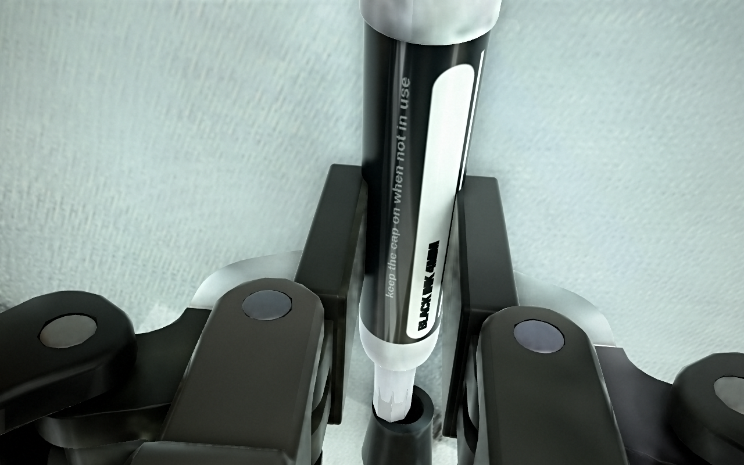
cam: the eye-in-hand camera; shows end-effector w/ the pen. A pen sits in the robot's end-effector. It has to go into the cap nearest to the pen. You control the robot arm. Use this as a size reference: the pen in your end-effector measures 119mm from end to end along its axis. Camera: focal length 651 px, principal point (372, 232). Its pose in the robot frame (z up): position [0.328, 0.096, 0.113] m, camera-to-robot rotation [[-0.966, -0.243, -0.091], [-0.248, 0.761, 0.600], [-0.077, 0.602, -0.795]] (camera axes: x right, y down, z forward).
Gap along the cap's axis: 1 mm
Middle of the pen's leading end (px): (391, 405)
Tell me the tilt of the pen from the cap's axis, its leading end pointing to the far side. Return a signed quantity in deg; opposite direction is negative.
+9
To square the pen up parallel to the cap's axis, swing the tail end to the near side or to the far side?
Far side
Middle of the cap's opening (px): (403, 406)
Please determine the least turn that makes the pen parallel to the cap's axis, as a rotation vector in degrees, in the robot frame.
[9, 2, -1]
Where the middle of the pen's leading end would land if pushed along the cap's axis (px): (391, 408)
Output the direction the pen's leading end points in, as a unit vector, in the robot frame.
[-0.21, 0.96, -0.16]
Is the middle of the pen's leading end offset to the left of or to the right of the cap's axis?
Left
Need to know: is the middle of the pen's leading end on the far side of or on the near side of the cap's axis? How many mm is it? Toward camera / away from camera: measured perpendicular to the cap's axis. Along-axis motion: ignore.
Near side, 1 mm
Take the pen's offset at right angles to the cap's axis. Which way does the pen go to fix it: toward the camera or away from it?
Away from the camera, 1 mm.
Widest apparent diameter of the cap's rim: 41 px
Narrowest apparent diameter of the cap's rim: 33 px
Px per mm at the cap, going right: 4.1
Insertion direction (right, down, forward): [-0.05, 0.80, 0.60]
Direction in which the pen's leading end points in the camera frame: [-0.02, 0.69, 0.72]
